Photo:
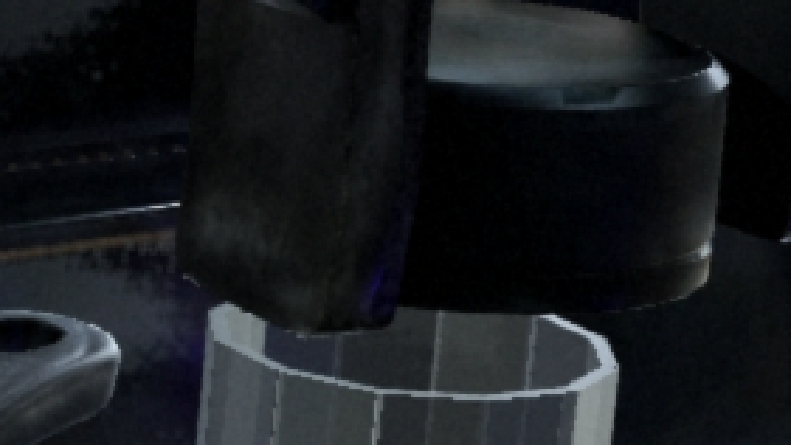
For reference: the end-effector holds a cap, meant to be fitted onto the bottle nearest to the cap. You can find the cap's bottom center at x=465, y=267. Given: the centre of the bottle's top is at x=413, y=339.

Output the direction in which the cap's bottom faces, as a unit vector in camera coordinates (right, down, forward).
[-0.07, 0.95, 0.29]
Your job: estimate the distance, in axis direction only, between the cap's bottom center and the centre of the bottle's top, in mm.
5.9
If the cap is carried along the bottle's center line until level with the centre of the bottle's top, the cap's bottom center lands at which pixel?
x=458, y=335
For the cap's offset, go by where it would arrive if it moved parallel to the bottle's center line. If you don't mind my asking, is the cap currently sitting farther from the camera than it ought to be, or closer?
farther
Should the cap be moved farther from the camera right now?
No
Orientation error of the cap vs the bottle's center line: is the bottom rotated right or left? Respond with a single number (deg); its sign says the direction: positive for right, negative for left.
+1
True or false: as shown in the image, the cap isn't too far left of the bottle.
True
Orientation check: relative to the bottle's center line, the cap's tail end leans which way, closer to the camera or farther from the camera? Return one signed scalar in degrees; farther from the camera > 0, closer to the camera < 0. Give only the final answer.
0
